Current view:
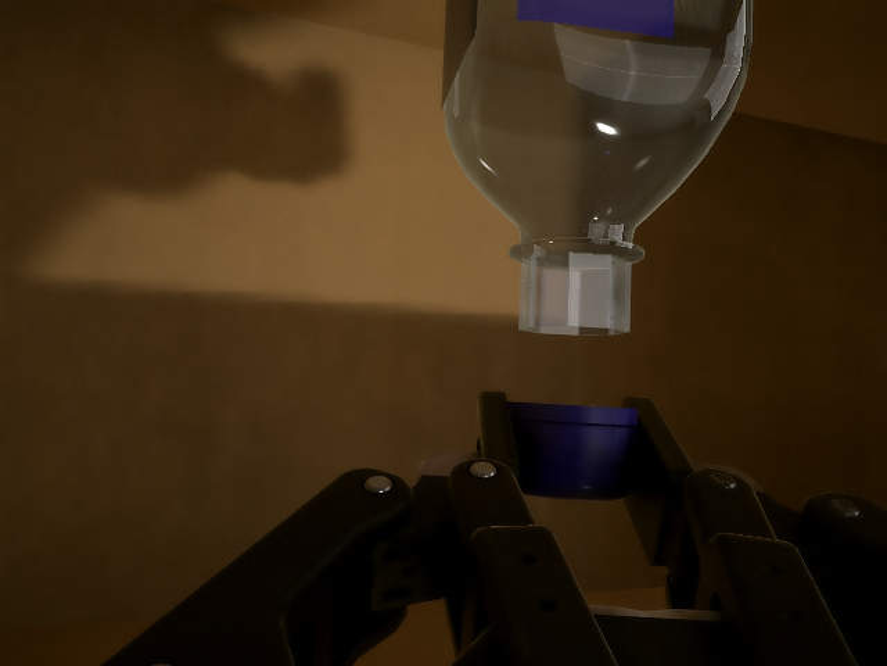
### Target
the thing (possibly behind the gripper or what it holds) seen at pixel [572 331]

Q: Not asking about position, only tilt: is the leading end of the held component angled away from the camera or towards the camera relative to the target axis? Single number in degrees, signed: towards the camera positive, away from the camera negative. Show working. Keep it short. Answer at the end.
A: If it were straight, the held component would be seen about 91° from end-on
It's seen about 90° from end-on
Its back end leans 91 - 90 = 1° towards the camera, so its leading end points away from the camera
Answer: -1

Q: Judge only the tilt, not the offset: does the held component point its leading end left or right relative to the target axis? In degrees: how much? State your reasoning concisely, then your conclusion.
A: Leading end at (568, 404)
20 mm back along its center line: (565, 493)
If it were straight, that would be at (566, 493)
The difference has a component of 0.9 px left
At about 4.46 px/mm, that's 0.9 / 4.46 = 0.2 mm
Its back end leans asin(0.2 / 20) = 1° that way, so its leading end points right
Answer: right, 1 degree
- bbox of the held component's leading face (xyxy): [502, 401, 638, 408]
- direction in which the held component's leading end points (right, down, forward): [0.06, -0.99, 0.09]
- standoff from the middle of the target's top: 17.3 mm
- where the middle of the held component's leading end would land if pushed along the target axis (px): (570, 330)
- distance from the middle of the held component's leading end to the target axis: 2.1 mm
